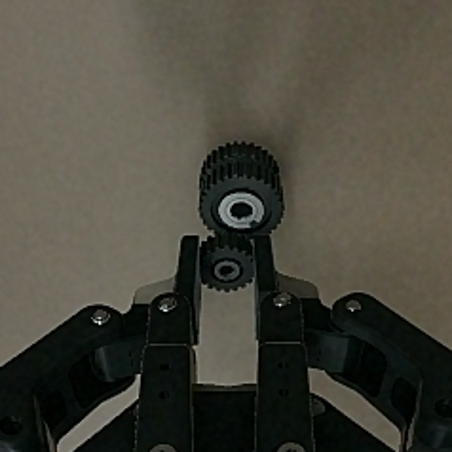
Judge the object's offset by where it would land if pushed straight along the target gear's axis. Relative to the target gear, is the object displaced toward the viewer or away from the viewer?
Away from the viewer

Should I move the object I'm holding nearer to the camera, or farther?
I should move it nearer.

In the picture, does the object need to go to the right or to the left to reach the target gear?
It needs to go to the right.
